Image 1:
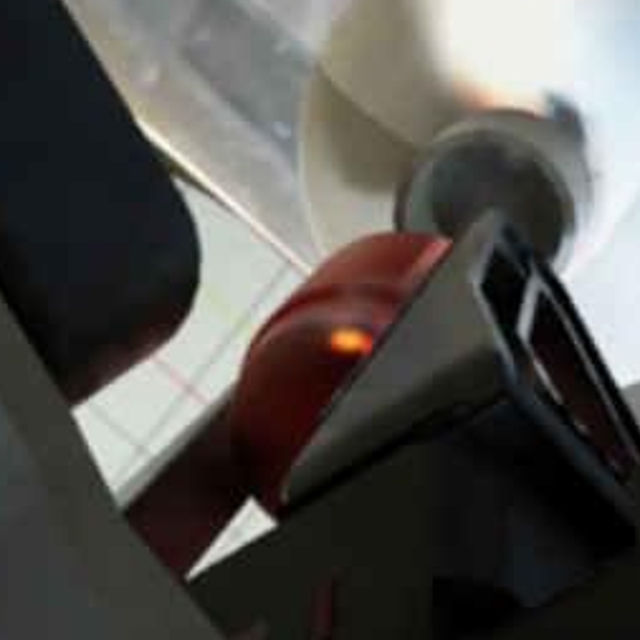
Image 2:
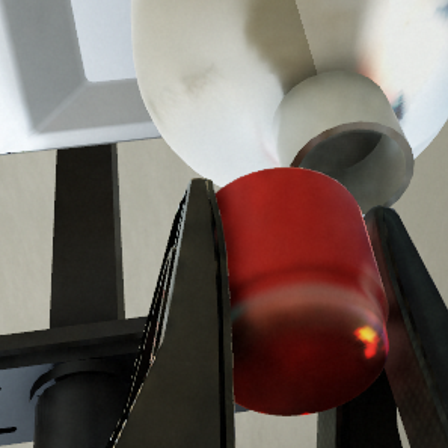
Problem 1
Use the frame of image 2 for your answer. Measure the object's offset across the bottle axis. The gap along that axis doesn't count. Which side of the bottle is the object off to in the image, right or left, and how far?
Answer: Left, 14.5 mm
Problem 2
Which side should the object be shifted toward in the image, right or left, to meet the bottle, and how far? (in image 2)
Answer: Right, 14.5 mm
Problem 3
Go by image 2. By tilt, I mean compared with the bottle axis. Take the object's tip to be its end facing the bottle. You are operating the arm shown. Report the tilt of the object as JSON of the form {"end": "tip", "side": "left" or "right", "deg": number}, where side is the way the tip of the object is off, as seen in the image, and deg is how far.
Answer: {"end": "tip", "side": "right", "deg": 3}
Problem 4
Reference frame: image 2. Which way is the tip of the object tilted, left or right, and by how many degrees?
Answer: Right, 3 degrees
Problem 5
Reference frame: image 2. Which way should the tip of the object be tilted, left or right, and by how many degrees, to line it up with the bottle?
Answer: Left, 3 degrees
